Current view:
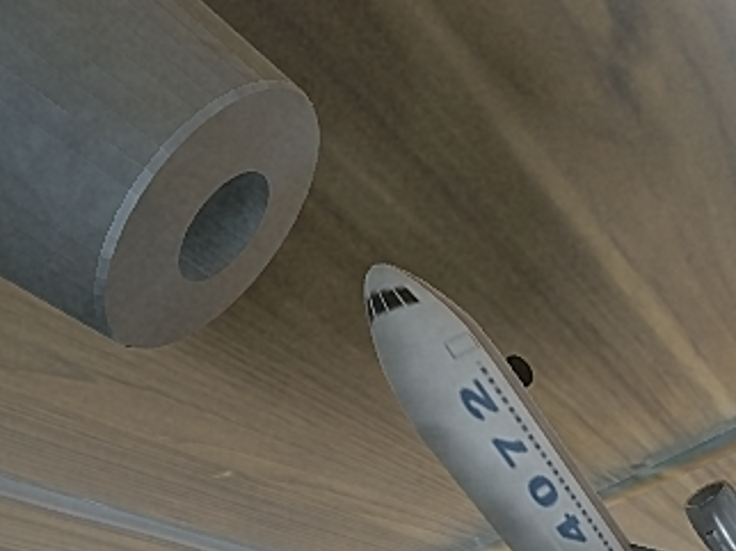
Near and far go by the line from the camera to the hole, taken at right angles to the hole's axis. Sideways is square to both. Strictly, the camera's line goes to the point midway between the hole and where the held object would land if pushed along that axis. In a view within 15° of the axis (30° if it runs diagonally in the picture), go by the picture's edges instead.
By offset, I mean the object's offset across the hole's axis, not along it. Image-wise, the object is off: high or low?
High
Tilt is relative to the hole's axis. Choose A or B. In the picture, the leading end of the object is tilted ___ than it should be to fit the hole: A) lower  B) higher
B
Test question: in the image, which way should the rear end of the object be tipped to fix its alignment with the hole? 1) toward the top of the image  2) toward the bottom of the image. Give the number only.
1
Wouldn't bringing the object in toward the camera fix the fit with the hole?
No
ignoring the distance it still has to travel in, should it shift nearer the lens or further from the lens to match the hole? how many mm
further from the lens, 2.2 mm
